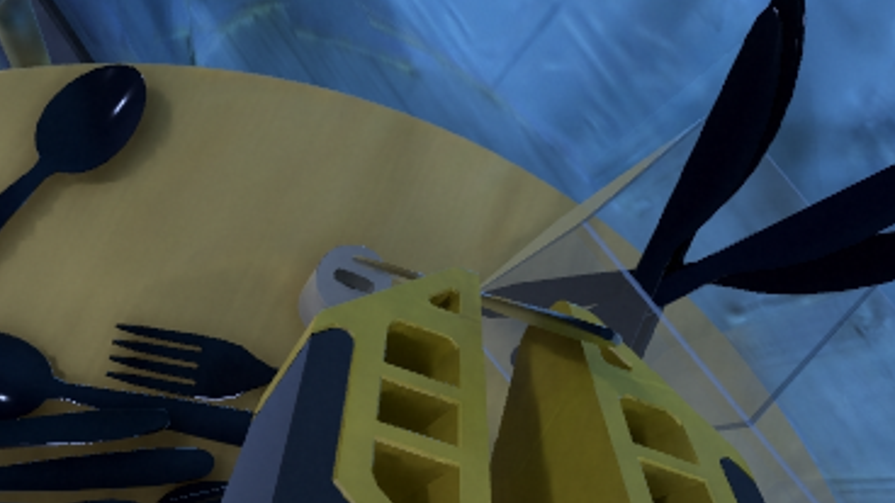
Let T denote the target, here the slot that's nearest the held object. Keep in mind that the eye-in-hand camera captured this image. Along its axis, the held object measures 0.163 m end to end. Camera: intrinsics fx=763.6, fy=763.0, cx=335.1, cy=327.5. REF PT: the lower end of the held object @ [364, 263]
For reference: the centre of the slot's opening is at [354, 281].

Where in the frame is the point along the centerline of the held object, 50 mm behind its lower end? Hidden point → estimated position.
[402, 275]
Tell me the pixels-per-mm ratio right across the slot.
2.8
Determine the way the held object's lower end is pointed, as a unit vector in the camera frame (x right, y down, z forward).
[-0.17, -0.15, 0.98]
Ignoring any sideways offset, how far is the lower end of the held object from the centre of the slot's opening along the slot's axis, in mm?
19 mm
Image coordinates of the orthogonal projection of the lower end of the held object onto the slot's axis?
[368, 264]
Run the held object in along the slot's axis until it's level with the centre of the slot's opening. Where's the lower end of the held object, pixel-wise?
[350, 280]
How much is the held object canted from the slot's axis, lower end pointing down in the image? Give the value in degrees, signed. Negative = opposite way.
-22
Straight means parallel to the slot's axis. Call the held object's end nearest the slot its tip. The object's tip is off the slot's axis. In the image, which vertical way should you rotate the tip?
Down
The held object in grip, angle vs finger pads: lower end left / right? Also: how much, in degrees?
Left, 2°
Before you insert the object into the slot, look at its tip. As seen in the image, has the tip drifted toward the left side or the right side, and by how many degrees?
The right side, 2 degrees
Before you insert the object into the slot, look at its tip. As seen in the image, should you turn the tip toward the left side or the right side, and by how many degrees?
The left side, 2 degrees
